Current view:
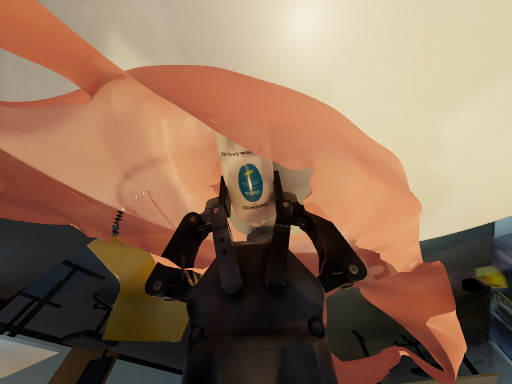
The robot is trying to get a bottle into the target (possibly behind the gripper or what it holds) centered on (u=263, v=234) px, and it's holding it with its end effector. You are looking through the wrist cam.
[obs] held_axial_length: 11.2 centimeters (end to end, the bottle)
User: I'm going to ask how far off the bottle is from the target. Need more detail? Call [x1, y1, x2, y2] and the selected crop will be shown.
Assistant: [200, 150, 310, 260]
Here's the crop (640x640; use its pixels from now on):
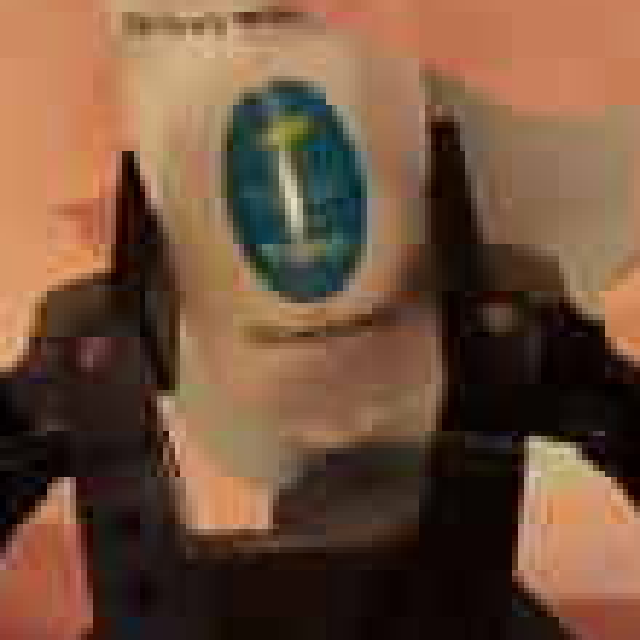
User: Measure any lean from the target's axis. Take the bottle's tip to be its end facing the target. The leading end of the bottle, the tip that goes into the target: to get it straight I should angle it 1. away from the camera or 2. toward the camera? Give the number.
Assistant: 2
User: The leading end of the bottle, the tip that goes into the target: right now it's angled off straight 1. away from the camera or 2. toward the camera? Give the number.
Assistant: 1
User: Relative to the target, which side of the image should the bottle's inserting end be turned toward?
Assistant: Right
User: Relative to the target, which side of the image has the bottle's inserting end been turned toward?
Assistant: Left
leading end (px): (332, 411)
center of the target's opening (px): (367, 490)
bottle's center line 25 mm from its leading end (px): (316, 322)
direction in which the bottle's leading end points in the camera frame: [0.13, 0.77, 0.63]
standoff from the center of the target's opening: 2.62 cm
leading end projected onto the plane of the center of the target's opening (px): (367, 497)
